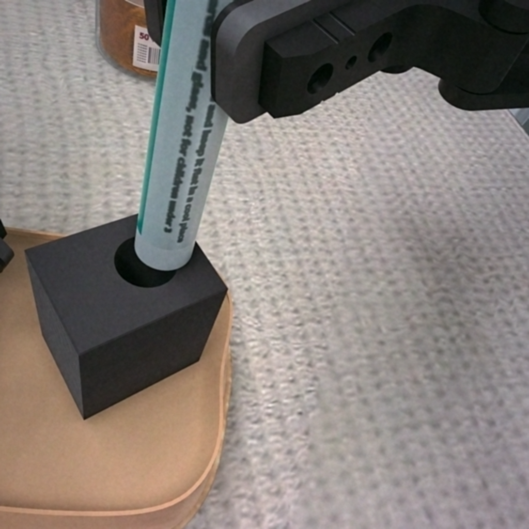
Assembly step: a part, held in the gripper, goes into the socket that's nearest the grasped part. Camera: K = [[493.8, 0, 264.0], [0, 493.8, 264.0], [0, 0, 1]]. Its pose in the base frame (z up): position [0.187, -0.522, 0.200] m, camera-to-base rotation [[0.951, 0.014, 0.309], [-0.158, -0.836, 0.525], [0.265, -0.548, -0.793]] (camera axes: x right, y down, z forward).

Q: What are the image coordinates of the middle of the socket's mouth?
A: [146, 260]
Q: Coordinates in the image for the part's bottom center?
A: [163, 248]
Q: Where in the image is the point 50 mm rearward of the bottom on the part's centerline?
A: [192, 107]
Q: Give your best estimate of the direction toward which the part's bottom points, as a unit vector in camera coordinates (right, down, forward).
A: [-0.28, 0.59, 0.76]
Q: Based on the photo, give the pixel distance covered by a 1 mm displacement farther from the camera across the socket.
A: 2.9
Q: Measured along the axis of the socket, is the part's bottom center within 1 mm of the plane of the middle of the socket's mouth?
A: Yes
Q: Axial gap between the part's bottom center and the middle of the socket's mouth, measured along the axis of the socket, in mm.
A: 0.8 mm
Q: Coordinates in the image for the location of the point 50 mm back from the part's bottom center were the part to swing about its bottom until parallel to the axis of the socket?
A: [187, 113]
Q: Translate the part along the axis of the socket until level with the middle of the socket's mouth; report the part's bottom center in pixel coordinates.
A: [163, 249]
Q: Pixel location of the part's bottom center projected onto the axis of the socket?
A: [147, 259]
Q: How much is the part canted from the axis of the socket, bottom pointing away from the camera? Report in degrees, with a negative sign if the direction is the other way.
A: -2.8
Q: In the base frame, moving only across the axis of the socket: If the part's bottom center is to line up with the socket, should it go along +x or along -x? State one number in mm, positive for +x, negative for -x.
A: -4.9
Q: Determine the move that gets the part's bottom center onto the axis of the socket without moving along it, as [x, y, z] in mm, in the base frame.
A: [-4.9, -4.0, 0.0]
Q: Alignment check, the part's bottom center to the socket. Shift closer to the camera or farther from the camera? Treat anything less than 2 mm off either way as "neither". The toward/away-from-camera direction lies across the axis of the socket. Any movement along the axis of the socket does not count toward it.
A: Closer
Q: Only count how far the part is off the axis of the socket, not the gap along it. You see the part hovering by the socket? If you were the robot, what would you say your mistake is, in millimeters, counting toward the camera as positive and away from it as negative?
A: -4.7 mm
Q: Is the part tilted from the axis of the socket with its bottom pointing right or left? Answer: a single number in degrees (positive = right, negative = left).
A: -0.8
